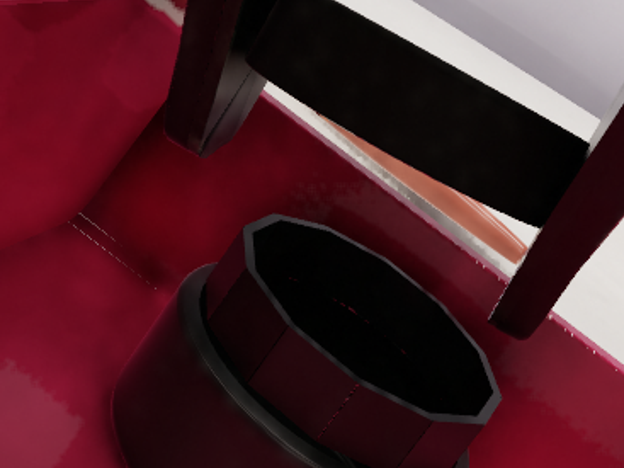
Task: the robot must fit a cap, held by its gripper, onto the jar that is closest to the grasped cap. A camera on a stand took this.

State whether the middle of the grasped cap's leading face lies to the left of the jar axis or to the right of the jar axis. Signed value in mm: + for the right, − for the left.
-10.8
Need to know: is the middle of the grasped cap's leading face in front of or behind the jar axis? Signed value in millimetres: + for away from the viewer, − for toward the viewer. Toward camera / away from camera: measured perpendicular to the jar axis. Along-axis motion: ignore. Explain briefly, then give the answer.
Lower end at [396, 145], jar at [374, 313]
Gap along the axis ≈ 18.2 mm
Pushed straight on, it lands at [323, 248]
Its miss has a component of 21.7 px away from the viewer
Scale that way ≈ 2.67 px/mm
Offset = 21.7 / 2.67 = 8.1 mm
Final answer: 8.1
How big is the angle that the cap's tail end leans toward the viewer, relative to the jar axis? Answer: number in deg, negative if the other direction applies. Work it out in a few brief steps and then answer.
If it were straight, the cap would be seen about 75° from end-on
It's seen about 86° from end-on
Its tail end leans 86 - 75 = 11° away from the viewer, so its lower end points toward the viewer
Final answer: -11
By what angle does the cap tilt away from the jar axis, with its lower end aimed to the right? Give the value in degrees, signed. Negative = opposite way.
7
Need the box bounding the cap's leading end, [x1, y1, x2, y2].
[242, 61, 549, 232]
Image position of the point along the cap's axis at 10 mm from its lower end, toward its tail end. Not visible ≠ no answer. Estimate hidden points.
[432, 82]
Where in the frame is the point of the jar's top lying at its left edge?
[248, 221]
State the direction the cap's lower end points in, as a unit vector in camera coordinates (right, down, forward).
[-0.49, 0.87, 0.02]
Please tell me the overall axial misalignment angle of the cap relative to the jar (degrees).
13 degrees
